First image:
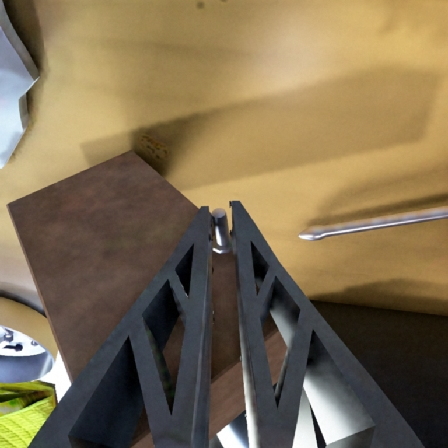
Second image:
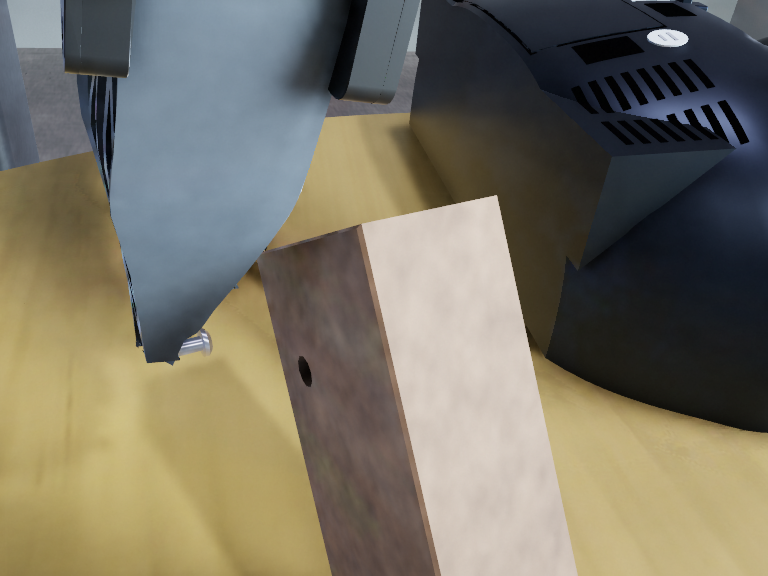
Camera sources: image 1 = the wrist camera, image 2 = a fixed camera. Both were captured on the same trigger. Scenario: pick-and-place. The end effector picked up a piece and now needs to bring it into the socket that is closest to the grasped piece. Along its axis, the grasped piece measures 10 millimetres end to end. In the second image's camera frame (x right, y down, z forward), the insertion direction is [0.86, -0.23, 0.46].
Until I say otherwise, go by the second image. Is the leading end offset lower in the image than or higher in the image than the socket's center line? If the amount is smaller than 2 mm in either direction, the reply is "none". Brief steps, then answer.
Leading end at [210, 340], socket at [304, 371]
Gap along the axis ≈ 15.6 mm
Pushed straight in, it lands at [288, 319]
Its miss has a component of 54.2 px up in the image
Scale that way ≈ 5.19 px/mm
Offset = 54.2 / 5.19 = 10.4 mm
Final answer: Higher
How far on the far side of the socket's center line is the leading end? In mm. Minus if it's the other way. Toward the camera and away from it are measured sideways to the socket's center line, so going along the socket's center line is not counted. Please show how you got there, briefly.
The second image: leading end at [210, 340], socket at [304, 371]
The first image: leading end at [224, 246], socket at [201, 271]
Let g be the gap along the axis, d the offset away from the second image's camera, and s the offset downward in the second image
s ≈ -10.4 mm
In the second image it looks 14.8 mm out along the axis: 0.94 g + 0.33 d + 0.01 s = 14.8
In the first image it looks 5.8 mm across the axis (right is positive): 0.88 d - 0.48 s = 5.8
Solving: g = 15.5 mm, d = 0.9 mm
Final answer: +0.9
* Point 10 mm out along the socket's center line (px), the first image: [194, 244]
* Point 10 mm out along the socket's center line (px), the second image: [255, 386]
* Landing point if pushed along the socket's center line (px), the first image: [232, 291]
